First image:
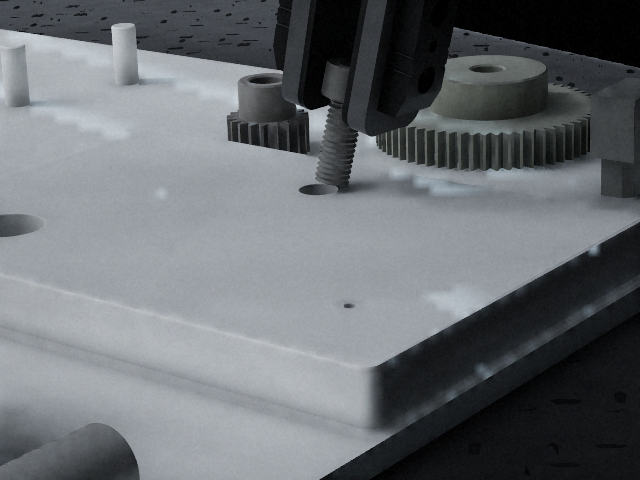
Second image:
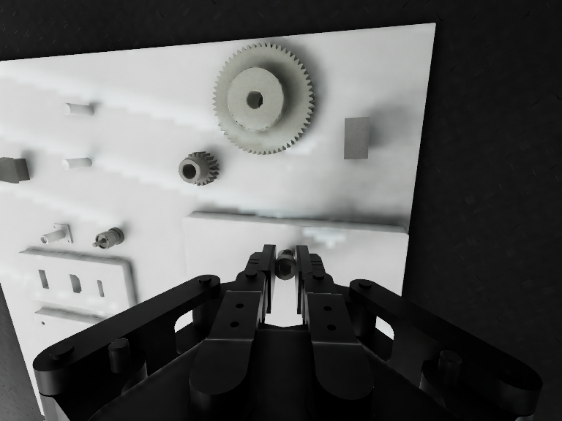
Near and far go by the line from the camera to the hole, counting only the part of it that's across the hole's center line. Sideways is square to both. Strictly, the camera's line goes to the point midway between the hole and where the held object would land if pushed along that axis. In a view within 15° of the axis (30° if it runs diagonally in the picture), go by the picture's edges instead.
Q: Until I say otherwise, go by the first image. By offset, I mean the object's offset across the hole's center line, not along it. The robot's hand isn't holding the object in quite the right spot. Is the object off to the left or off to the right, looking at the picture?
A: It's off to the right.

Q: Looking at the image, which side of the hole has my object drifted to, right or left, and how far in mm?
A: Right, 3.1 mm

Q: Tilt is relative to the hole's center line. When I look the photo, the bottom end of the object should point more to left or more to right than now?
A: right

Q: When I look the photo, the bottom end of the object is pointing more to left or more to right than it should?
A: left
